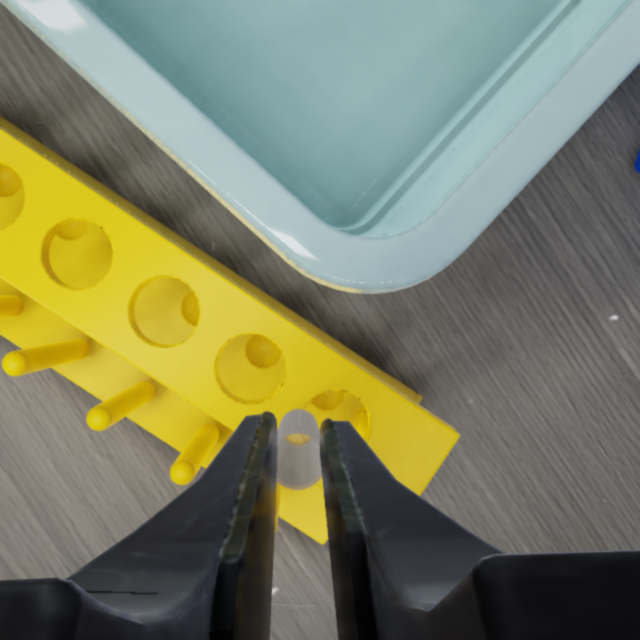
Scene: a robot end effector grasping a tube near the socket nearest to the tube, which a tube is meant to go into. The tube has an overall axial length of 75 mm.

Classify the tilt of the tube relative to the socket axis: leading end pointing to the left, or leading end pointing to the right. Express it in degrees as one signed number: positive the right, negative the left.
0

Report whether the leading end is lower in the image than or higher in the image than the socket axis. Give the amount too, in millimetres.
higher, 0.3 mm

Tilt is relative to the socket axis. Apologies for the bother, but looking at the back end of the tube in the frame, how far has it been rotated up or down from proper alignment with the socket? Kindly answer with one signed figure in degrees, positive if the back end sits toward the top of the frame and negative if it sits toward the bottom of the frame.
+5°

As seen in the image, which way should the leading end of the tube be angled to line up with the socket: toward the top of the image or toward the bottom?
top

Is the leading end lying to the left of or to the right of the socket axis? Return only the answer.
left

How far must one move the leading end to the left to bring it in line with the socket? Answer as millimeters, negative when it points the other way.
-11.6
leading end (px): [298, 426]
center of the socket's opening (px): [335, 425]
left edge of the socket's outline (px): [300, 425]
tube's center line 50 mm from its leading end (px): [298, 445]
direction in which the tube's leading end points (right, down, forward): [-0.03, 0.06, 1.00]
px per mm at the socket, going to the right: 3.2
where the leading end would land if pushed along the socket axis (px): [298, 424]
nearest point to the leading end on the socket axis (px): [336, 427]
